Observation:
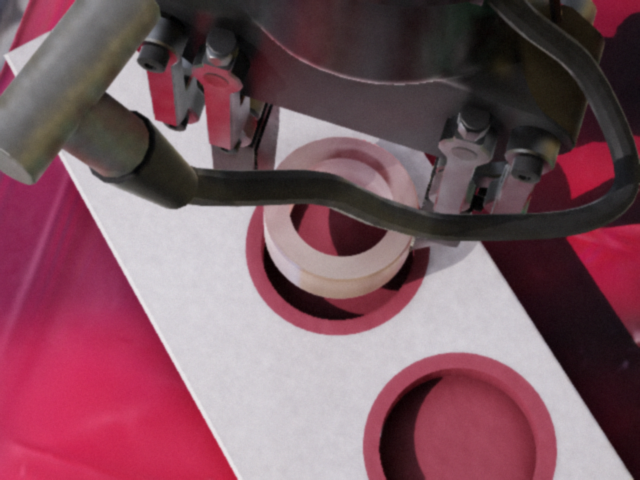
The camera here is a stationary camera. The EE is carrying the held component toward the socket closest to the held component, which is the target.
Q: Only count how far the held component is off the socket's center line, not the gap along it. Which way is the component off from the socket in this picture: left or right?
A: right

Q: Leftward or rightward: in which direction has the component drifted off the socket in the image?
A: Rightward

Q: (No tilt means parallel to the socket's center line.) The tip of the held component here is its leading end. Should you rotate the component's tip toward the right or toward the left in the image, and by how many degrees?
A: Toward the right, 4°

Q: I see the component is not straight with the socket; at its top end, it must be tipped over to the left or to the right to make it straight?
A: It must be tipped to the left.

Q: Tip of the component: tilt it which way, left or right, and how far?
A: 4° to the right

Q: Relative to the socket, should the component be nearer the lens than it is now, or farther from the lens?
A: Nearer

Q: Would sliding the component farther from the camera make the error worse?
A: Yes

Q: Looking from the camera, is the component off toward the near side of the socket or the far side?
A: Far side
